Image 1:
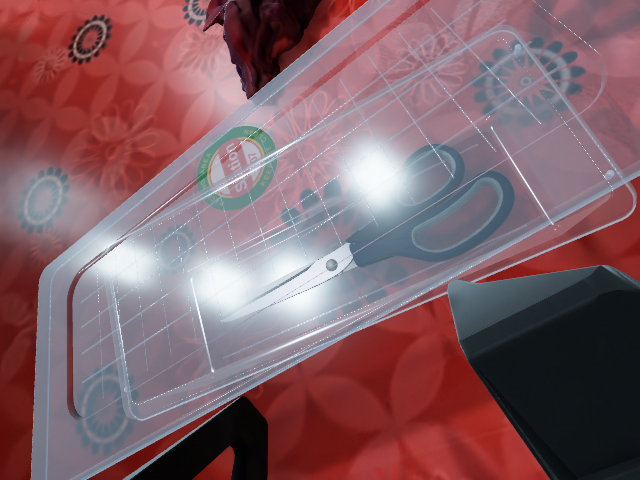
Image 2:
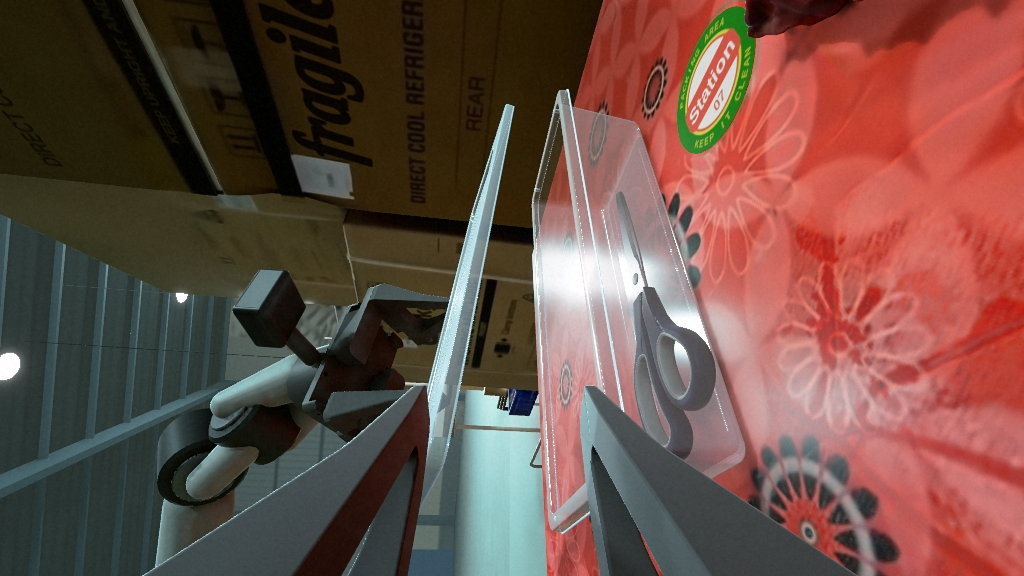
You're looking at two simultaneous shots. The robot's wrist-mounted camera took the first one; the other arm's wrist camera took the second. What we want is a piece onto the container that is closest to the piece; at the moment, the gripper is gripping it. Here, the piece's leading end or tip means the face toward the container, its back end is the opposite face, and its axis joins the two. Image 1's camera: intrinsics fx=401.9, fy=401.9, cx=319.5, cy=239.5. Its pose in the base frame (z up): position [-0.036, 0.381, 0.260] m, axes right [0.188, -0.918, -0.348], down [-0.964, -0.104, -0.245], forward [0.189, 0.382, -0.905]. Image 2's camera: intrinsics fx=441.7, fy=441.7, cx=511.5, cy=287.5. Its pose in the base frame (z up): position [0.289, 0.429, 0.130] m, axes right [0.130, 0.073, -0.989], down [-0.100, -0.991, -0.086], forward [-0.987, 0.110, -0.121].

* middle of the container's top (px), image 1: (307, 230)
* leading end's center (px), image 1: (264, 220)
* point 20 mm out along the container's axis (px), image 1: (292, 219)
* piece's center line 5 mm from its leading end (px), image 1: (256, 215)
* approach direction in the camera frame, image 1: [0.35, 0.25, 0.90]
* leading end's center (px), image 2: (469, 279)
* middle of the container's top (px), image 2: (554, 276)
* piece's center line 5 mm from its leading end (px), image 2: (462, 277)
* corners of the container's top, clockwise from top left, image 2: (559, 84), (617, 476), (548, 534), (531, 201)
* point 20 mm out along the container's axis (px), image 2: (524, 274)
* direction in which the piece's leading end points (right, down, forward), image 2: [0.95, 0.27, 0.16]
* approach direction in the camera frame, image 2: [0.99, 0.09, 0.12]
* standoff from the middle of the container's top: 55 mm
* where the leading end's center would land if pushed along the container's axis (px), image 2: (550, 286)
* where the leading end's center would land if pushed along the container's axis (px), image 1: (313, 250)
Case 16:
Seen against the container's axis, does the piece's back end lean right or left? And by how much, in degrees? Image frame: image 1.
left, 9.6°
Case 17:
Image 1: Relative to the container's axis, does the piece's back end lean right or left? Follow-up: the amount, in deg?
left, 9.6°
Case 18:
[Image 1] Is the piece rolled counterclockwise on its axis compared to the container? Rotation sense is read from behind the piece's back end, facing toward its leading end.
yes
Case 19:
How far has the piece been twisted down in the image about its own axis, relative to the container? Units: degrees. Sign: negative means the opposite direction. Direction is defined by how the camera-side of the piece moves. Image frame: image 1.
-4.3
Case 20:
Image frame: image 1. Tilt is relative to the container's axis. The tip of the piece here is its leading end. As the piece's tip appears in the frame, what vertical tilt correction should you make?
Tip tilted up
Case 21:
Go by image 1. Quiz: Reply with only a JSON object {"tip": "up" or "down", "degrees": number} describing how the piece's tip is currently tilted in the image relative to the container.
{"tip": "down", "degrees": 5.7}
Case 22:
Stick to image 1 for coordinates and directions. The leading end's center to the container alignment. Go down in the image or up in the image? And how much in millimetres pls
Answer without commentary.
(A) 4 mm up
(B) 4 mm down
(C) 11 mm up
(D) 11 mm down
C
